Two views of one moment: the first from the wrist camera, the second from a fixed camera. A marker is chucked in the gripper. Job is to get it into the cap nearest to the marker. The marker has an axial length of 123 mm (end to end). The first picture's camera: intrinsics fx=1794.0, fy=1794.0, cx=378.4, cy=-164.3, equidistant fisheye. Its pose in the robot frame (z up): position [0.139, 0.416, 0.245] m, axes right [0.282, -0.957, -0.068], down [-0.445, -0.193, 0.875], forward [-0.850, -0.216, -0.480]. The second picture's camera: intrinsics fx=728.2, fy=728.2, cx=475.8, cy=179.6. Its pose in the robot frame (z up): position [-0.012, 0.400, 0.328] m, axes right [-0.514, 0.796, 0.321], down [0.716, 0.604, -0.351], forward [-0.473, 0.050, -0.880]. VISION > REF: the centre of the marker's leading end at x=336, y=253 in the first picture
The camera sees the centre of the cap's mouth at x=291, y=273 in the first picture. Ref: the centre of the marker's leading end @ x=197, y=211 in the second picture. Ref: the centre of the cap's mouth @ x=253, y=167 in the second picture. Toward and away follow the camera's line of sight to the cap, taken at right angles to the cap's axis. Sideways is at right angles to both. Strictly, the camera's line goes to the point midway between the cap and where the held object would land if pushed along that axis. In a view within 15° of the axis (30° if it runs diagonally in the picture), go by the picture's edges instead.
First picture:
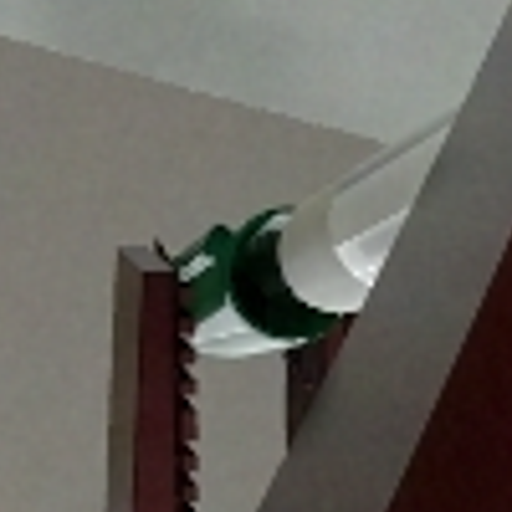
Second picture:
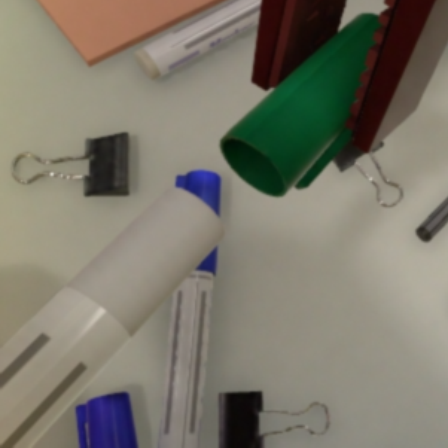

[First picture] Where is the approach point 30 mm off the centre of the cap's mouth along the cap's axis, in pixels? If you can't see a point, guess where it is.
x=360, y=235
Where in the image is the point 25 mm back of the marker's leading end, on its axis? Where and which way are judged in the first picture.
x=400, y=221
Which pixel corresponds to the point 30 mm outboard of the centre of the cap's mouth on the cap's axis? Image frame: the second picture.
x=137, y=286
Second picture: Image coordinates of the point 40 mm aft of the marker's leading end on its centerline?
x=15, y=396
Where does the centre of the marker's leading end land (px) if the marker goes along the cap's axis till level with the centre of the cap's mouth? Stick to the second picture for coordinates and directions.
x=244, y=163
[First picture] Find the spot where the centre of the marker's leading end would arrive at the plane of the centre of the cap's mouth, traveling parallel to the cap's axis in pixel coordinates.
x=308, y=269
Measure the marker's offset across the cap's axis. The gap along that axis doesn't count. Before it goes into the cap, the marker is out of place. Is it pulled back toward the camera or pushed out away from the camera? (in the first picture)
Pushed out
